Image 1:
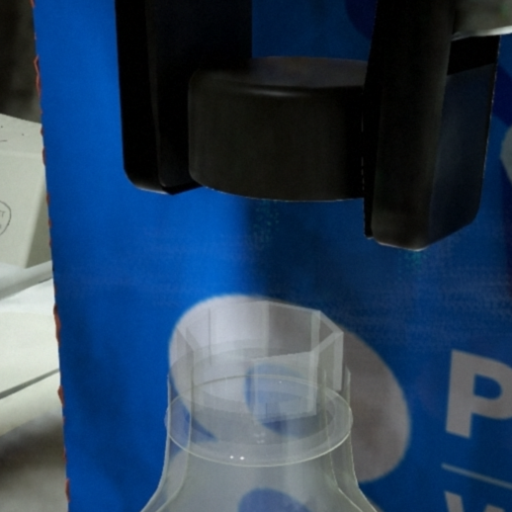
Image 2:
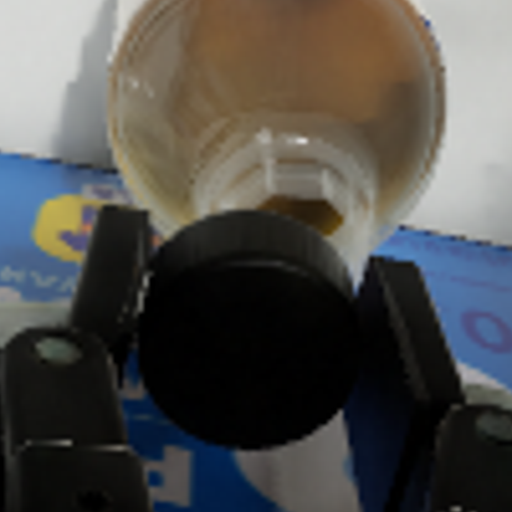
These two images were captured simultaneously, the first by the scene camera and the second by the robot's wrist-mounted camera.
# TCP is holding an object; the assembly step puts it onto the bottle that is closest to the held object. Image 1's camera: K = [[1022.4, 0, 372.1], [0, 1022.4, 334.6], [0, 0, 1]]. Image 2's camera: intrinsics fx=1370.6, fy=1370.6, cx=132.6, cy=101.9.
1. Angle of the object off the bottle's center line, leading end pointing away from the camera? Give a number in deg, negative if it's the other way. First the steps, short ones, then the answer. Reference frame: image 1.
Leading end at [303, 172]
10 mm back along its center line: [303, 96]
If it were straight, that would be at [305, 96]
The difference has a component of 0.0 px away from the camera
At about 1.35 px/mm, that's 0.0 / 1.35 = 0.0 mm
Its tail end leans asin(0.0 / 10) = 0° that way
So: 0

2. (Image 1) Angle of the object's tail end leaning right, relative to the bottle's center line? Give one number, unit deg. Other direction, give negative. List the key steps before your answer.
Leading end at [303, 172]
10 mm back along its center line: [303, 96]
If it were straight, that would be at [305, 96]
The difference has a component of 1.9 px left
At about 7.73 px/mm, that's 1.9 / 7.73 = 0.2 mm
Its tail end leans asin(0.2 / 10) = 1° that way, so its leading end points right
So: -1

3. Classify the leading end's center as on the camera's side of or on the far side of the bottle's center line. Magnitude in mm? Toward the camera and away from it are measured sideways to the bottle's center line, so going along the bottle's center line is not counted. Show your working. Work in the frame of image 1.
Image 1: leading end at [303, 172], bottle at [260, 328]
Image 2: leading end at [245, 308], bottle at [293, 257]
Let g be the gap along the axis, d the offset away from image 1's camera, and s the offset to the right in image 1
s ≈ 5.6 mm
In image 1 it looks 20.9 mm out along the axis: 0.92 g + 0.38 d - 0.01 s = 20.9
In image 2 it looks 6.2 mm out along the axis: 0.44 g + 0.87 d + 0.22 s = 6.2
Solving: g = 25.8 mm, d = -7.3 mm
So: Camera's side, 7.3 mm
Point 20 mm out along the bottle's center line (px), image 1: [261, 197]
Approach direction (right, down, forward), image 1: [-0.05, 0.92, 0.38]
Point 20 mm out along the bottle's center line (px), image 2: [300, 319]
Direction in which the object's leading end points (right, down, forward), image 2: [0.04, -0.33, 0.94]
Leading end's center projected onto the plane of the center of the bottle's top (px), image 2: [242, 229]
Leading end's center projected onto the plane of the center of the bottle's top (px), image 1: [298, 348]

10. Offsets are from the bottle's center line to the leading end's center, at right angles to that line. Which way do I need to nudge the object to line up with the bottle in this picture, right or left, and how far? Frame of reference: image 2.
Right, 7.5 mm

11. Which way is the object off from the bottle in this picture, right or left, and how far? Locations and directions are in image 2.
Left, 7.5 mm

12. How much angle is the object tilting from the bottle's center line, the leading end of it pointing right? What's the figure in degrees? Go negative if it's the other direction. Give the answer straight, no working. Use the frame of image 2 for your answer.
-1
